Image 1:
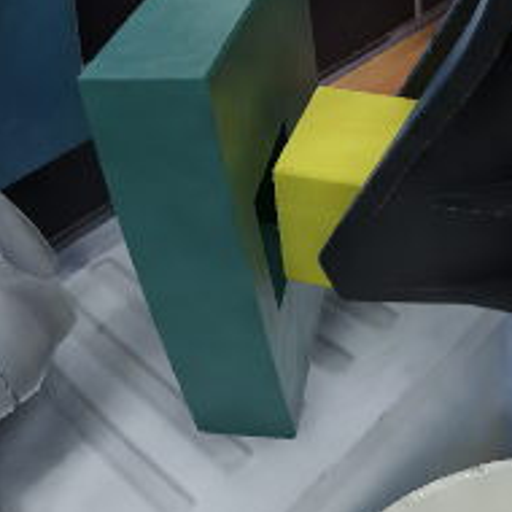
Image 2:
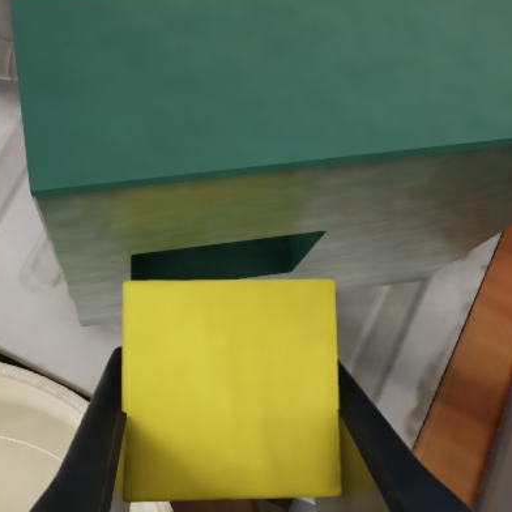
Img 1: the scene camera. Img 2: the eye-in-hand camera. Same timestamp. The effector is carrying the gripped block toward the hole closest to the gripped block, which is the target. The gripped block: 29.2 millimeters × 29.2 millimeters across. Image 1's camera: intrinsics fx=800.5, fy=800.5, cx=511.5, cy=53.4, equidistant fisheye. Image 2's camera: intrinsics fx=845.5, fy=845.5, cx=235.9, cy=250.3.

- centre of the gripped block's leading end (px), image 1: (300, 181)
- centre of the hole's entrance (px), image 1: (280, 214)
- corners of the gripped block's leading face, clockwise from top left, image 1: (318, 84), (323, 190), (284, 280), (271, 169)
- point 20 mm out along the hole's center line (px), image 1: (372, 215)
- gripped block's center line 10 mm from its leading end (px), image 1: (347, 189)
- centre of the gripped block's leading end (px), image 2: (223, 289)
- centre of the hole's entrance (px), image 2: (220, 264)
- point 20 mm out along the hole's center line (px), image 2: (239, 384)
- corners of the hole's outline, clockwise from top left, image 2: (130, 254), (327, 230), (291, 272), (130, 293)
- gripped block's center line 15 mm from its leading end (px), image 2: (224, 389)
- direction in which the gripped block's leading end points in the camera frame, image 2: [-0.02, -0.99, 0.15]
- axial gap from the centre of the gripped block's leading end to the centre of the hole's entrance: 6 mm
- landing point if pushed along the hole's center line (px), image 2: (217, 251)
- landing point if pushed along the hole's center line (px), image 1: (272, 181)

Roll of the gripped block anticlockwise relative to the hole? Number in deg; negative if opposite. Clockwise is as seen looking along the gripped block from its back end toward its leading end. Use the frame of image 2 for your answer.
3

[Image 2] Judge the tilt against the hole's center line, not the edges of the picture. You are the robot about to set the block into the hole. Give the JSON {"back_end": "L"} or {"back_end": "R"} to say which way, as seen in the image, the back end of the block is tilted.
{"back_end": "L"}

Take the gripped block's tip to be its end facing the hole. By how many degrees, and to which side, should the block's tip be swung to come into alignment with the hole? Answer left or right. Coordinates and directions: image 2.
8 degrees, left

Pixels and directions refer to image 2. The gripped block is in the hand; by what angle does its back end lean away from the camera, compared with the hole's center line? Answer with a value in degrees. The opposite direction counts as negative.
4

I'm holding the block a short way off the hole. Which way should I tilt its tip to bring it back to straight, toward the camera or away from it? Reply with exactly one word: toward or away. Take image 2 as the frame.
away

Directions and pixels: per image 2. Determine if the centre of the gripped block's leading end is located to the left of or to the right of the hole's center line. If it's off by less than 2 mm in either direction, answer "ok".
ok

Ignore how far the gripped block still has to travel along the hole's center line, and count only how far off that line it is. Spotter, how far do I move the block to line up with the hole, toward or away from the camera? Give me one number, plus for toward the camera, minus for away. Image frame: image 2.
-10 mm

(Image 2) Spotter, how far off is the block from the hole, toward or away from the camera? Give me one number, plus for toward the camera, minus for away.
+10 mm

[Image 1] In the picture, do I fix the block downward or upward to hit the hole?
Fix it downward in the picture.

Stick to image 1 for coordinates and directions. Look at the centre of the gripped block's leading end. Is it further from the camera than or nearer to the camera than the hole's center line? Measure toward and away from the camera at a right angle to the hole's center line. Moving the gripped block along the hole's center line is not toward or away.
nearer
